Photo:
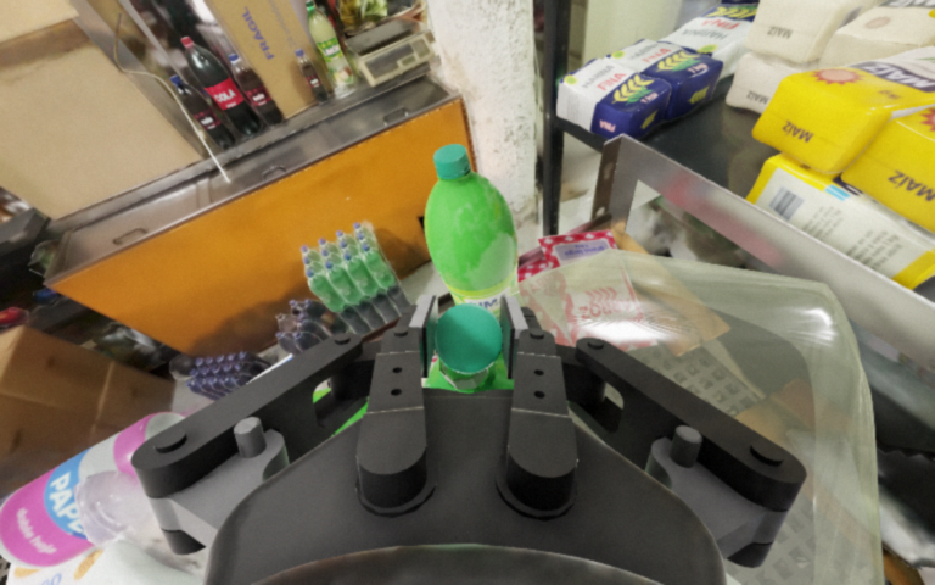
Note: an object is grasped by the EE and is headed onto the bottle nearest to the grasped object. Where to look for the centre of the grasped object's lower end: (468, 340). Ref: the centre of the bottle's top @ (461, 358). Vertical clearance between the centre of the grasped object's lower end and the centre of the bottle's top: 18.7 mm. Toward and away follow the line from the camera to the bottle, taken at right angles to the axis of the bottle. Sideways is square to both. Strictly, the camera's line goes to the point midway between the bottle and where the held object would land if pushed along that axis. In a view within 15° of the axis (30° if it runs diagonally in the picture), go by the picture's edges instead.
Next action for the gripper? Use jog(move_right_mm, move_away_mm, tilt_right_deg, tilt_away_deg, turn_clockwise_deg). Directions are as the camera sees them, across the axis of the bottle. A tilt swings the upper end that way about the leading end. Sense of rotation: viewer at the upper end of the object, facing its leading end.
jog(-6.8, 3.0, -1, 24, 0)
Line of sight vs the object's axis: 6.0°
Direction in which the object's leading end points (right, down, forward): [0.01, 0.25, 0.97]
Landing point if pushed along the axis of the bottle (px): (475, 357)
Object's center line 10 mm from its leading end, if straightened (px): (464, 330)
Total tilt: 24.4°
